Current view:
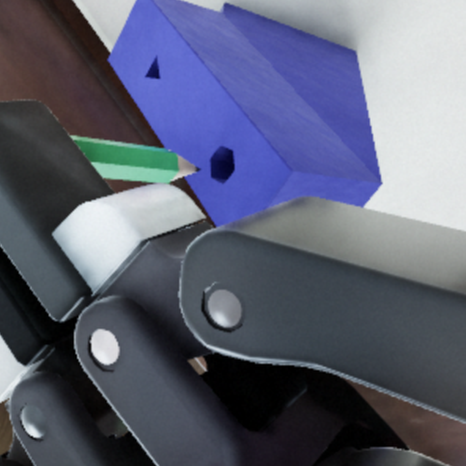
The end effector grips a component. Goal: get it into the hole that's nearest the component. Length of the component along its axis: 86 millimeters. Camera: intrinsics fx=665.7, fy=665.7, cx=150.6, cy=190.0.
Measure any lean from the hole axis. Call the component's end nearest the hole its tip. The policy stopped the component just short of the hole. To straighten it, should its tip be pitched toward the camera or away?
Its tip should be pitched toward the camera.
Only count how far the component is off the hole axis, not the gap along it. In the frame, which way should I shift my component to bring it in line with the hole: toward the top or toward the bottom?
top
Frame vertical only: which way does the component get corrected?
Toward the top
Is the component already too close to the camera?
No
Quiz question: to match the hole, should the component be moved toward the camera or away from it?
Toward it
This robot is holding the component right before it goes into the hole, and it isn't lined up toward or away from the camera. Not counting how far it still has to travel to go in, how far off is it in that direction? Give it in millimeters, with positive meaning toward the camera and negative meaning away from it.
-5.7 mm
